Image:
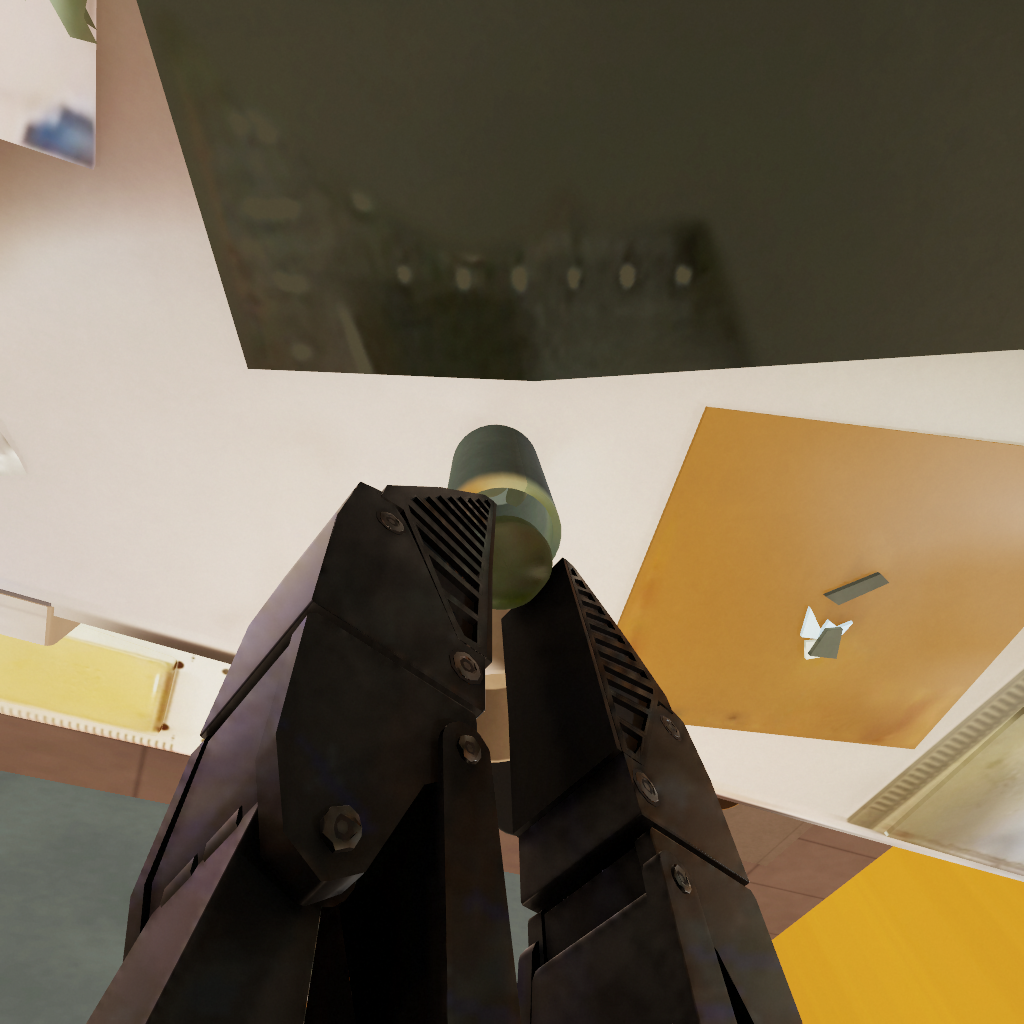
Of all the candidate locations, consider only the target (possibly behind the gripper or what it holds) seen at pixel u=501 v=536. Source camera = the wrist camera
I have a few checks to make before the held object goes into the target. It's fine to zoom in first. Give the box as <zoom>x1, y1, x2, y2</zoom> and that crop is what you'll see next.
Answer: <zoom>390, 410, 590, 610</zoom>
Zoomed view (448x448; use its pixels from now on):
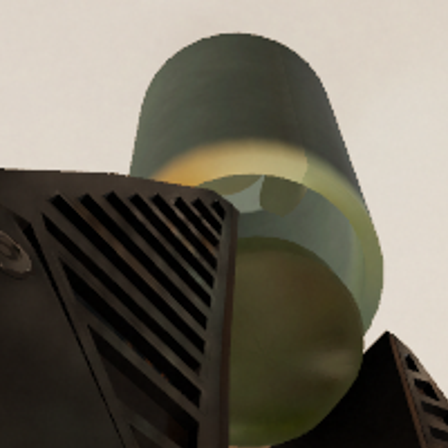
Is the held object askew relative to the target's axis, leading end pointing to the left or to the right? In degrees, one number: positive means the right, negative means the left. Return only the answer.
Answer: -10
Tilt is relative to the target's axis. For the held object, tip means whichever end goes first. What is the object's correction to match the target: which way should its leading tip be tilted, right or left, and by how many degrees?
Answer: Right, 10 degrees
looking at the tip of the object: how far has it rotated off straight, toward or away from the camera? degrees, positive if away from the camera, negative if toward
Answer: +7°
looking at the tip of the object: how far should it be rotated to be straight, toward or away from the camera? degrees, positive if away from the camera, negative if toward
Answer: -7°
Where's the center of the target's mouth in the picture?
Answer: [249, 284]
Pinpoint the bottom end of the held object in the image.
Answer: [252, 332]
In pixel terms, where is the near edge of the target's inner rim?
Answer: [240, 173]
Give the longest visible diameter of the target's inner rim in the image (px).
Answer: 237
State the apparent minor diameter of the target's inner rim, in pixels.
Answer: 208
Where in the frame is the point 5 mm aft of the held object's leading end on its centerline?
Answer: [260, 348]
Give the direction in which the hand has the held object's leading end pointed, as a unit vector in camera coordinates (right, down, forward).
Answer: [-0.23, -0.30, 0.93]
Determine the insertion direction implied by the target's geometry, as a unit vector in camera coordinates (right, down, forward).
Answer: [-0.06, -0.42, 0.90]
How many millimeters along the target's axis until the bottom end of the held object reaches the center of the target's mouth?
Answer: 12.8 mm
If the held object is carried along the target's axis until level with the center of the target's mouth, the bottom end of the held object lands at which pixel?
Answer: [248, 284]
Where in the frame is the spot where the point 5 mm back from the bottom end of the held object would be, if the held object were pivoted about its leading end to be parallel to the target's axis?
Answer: [253, 353]
